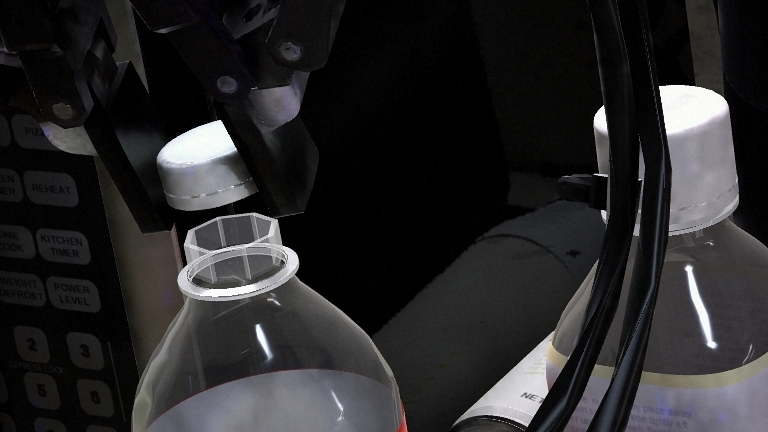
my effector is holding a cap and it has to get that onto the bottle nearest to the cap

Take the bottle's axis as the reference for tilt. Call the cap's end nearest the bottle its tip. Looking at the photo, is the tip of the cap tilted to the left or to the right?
To the right.

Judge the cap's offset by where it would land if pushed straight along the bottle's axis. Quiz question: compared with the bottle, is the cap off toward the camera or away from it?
Away from it

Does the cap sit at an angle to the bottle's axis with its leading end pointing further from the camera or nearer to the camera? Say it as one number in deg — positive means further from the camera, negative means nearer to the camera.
-2

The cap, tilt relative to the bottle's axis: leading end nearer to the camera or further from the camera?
Nearer
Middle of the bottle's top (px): [230, 232]
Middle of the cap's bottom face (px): [225, 184]
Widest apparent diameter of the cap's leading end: 121 px
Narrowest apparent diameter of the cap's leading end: 39 px
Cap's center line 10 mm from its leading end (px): [212, 146]
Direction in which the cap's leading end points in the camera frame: [0.29, 0.89, 0.36]
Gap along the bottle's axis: 10.5 mm
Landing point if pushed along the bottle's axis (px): [233, 224]
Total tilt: 8°
